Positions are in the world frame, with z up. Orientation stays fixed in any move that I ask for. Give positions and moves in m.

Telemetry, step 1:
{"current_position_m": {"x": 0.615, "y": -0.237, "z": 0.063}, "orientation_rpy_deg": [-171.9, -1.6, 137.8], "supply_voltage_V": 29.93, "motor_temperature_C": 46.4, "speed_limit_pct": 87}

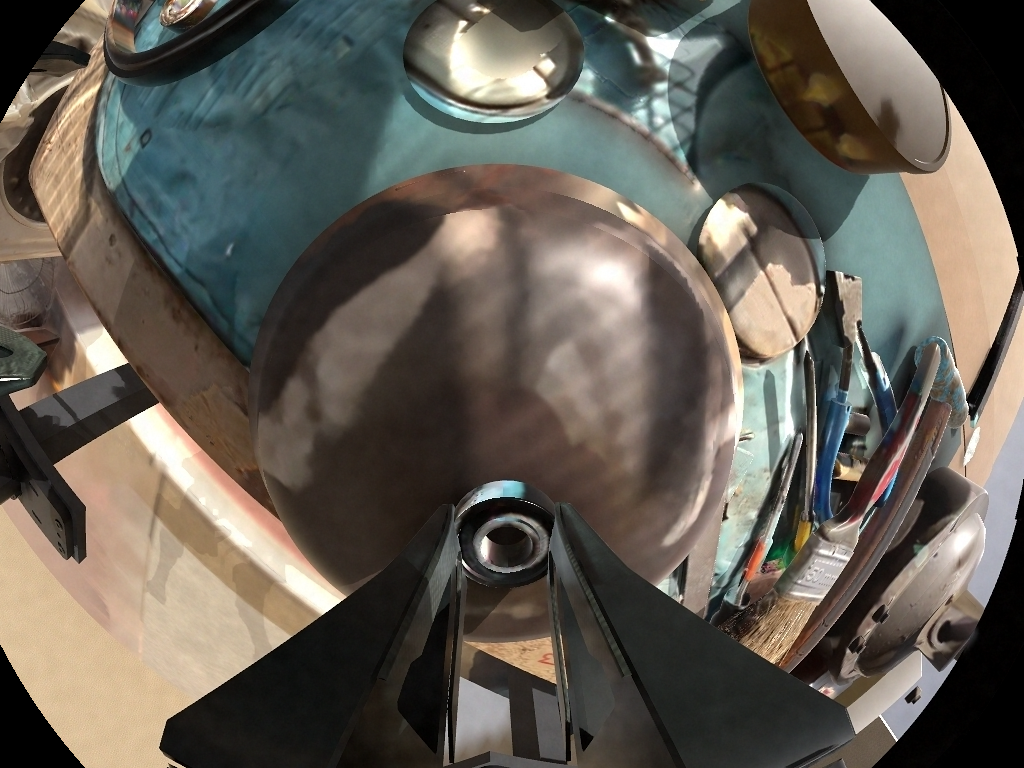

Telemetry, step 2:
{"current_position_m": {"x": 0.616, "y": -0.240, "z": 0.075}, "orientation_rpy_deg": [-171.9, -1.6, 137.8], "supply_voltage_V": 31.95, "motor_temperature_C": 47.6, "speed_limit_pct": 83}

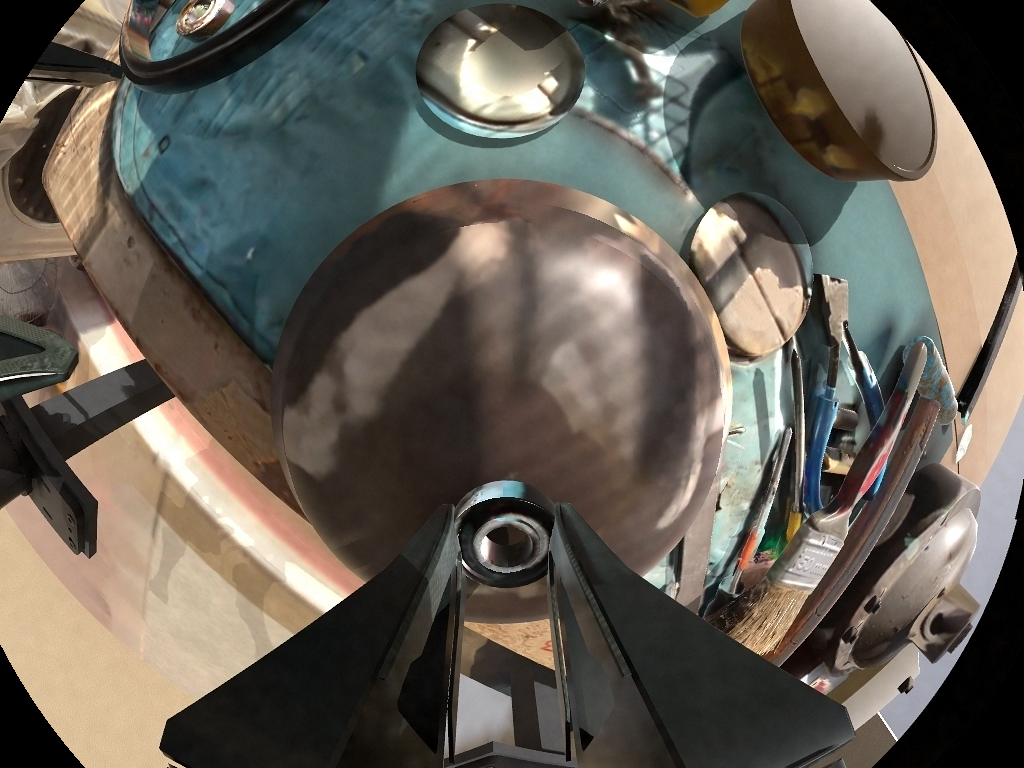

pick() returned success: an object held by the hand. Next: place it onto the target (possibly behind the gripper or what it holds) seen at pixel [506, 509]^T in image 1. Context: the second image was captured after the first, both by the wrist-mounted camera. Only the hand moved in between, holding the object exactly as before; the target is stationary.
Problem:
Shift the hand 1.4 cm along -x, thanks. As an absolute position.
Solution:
{"x": 0.602, "y": -0.240, "z": 0.075}
